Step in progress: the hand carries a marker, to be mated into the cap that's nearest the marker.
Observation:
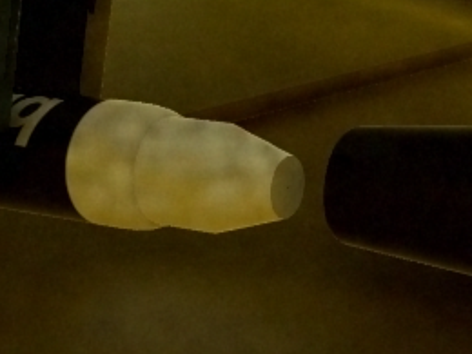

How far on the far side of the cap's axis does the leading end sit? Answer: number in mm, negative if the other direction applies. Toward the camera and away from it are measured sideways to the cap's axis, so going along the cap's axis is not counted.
-6

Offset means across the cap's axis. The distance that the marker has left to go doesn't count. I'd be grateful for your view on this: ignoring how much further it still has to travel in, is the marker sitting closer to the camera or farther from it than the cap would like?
closer

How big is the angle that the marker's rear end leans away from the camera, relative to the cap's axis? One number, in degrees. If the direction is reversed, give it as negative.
2

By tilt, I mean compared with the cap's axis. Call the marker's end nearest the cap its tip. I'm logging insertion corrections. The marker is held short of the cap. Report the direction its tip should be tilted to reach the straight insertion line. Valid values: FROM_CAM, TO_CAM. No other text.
FROM_CAM

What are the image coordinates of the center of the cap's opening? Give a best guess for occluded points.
(353, 184)

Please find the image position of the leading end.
(287, 187)

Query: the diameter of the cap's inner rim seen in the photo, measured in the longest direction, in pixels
114 px

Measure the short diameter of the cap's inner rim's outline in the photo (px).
51 px

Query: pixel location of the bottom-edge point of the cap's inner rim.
(345, 241)

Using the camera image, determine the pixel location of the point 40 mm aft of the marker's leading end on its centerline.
(47, 153)

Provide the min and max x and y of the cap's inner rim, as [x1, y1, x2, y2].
[325, 128, 378, 241]

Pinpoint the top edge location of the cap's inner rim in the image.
(360, 127)

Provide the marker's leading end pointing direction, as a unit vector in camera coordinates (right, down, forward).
[0.89, 0.10, -0.43]

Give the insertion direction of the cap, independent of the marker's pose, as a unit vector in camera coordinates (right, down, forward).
[0.91, 0.09, -0.41]

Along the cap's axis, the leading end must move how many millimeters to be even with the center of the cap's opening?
6 mm

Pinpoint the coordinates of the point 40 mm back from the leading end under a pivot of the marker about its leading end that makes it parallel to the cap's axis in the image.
(41, 155)

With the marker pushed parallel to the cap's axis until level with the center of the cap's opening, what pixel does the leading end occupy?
(331, 193)
